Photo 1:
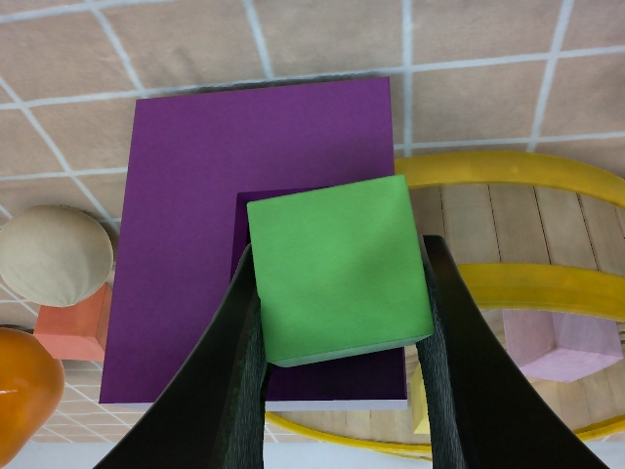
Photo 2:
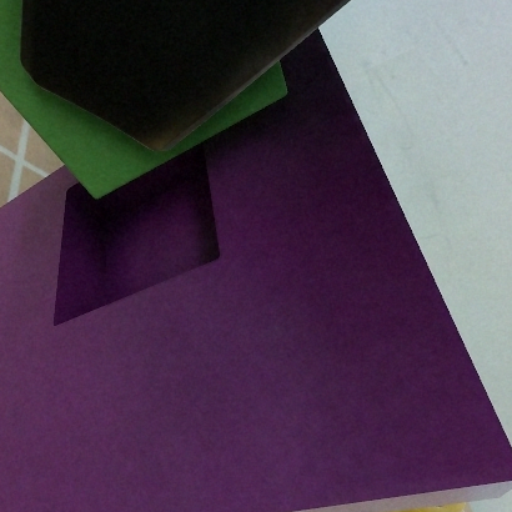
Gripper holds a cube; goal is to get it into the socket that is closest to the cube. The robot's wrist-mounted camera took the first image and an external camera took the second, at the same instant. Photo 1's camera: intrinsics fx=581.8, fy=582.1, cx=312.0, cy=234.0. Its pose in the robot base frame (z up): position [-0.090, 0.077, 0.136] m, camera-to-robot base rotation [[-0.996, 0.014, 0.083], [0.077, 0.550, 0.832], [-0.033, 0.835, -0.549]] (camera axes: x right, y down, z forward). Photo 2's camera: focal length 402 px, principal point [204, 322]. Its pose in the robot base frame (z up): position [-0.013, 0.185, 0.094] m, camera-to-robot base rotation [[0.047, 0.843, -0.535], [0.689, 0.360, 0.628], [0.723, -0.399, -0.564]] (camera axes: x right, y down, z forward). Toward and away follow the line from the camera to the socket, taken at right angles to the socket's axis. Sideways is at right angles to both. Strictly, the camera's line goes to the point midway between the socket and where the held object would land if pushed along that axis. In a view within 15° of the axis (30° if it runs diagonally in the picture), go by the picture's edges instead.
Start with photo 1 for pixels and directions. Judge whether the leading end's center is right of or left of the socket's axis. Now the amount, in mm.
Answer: right, 6.1 mm

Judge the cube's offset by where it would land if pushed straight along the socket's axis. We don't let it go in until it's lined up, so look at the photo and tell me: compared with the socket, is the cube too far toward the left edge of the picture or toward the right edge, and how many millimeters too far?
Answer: Toward the right edge, 6.1 mm

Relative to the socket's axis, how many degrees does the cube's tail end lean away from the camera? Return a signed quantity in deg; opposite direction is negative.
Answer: -8

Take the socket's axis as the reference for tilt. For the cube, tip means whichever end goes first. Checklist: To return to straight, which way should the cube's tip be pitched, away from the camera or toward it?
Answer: The tip should be pitched 8° toward the camera.

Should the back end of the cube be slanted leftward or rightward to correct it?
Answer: It should be slanted leftward.

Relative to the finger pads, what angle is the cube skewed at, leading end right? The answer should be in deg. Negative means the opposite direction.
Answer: -1

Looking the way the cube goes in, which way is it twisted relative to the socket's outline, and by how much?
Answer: Counterclockwise, 9°

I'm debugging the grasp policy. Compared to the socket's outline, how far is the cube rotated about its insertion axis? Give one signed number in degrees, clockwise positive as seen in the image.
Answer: -9°

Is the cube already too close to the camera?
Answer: Yes
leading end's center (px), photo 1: [341, 290]
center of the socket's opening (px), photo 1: [294, 245]
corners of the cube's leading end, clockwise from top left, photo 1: [265, 240], [395, 217], [422, 343], [285, 367]
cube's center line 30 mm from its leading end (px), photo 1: [339, 268]
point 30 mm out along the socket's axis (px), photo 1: [271, 203]
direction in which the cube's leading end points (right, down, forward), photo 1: [0.06, 0.25, 0.97]
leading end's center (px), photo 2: [170, 103]
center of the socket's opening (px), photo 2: [127, 216]
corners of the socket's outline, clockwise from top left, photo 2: [66, 189], [198, 106], [220, 257], [52, 331]
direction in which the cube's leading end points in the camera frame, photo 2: [0.42, 0.49, 0.77]
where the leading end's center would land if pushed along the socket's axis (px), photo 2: [189, 129]
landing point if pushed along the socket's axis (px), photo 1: [344, 296]

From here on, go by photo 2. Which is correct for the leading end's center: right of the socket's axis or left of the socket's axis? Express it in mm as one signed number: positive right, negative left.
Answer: 19.6

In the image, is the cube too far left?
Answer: No
